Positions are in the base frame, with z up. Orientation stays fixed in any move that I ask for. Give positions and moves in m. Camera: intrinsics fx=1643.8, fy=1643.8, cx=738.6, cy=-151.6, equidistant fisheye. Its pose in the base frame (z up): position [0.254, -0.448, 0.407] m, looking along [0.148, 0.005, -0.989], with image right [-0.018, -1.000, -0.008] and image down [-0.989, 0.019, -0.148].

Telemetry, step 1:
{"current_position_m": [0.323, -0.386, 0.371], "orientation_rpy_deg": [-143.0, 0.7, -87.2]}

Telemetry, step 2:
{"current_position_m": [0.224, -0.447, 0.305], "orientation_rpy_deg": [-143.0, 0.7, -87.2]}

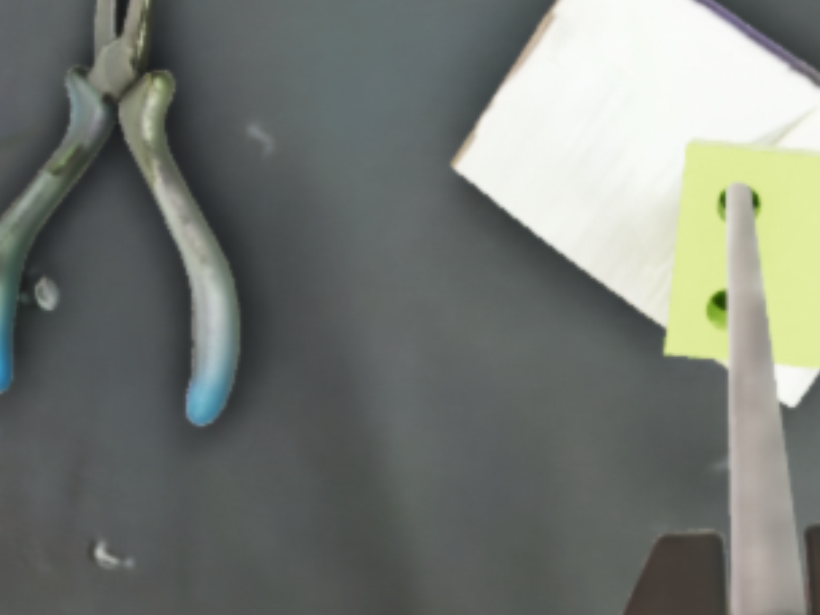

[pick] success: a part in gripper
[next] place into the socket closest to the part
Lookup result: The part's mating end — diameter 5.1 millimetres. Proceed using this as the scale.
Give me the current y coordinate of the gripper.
-0.447
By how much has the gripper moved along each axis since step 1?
[-0.099, -0.061, -0.066]
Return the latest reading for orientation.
[-143.0, 0.7, -87.2]
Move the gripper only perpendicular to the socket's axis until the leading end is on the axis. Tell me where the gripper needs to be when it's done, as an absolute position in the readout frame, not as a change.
[0.220, -0.447, 0.305]
